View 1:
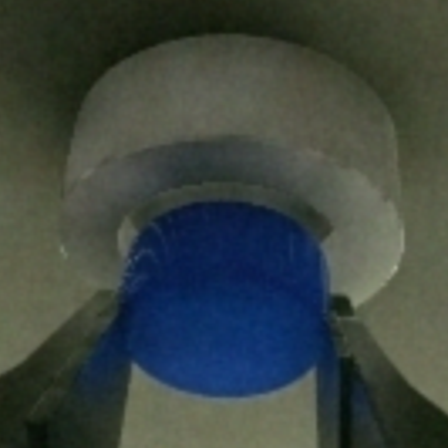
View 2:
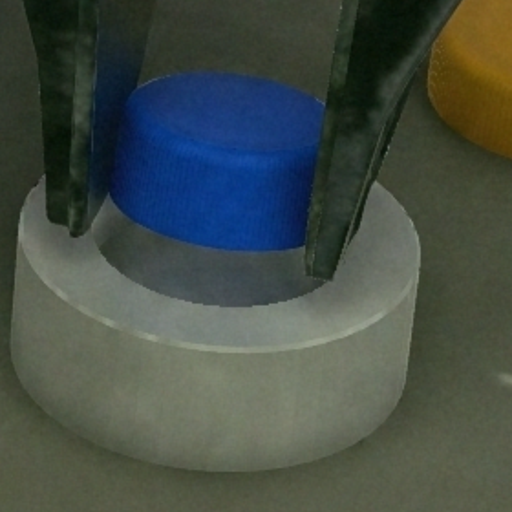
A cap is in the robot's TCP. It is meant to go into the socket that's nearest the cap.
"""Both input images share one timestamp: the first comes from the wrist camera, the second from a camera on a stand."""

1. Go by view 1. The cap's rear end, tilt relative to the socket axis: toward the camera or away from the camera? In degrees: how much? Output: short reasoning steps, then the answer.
If it were straight, the cap would be seen about 58° from end-on
It's seen about 48° from end-on
Its rear end leans 58 - 48 = 10° toward the camera, so its leading end points away from the camera
Answer: Toward, 10°
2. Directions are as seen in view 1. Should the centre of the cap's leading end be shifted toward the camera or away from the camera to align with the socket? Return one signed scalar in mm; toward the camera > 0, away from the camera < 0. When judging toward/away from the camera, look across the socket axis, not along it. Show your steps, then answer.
View 1: leading end at (226, 275), socket at (228, 251)
View 2: leading end at (223, 203), socket at (220, 233)
Let g be the gap along the axis, d the offset away from view 1's camera, and s the offset to the right in view 1
s ≈ -0.2 mm
In view 1 it looks 3.6 mm out along the axis: 0.83 g + 0.55 d = 3.6
In view 2 it looks 4.1 mm out along the axis: 0.84 g - 0.53 d - 0.14 s = 4.1
Solving: g = 4.6 mm, d = -0.4 mm
Answer: -0.4
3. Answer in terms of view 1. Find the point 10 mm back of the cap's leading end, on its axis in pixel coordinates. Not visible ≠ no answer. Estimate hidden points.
(223, 325)
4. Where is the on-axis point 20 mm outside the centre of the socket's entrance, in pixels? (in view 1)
(222, 366)
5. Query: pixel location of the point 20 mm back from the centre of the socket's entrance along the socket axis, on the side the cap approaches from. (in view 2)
(233, 108)
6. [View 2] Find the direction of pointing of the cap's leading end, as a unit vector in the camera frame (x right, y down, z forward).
[-0.15, 0.92, 0.37]
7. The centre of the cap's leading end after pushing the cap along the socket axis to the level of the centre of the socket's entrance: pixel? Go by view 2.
(220, 231)
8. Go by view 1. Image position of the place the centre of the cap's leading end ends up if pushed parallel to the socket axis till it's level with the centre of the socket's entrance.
(228, 249)
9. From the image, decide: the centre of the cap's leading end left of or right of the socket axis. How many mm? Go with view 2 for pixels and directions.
0.0 mm
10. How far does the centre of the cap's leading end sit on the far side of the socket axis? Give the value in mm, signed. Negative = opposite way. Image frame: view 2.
0.5
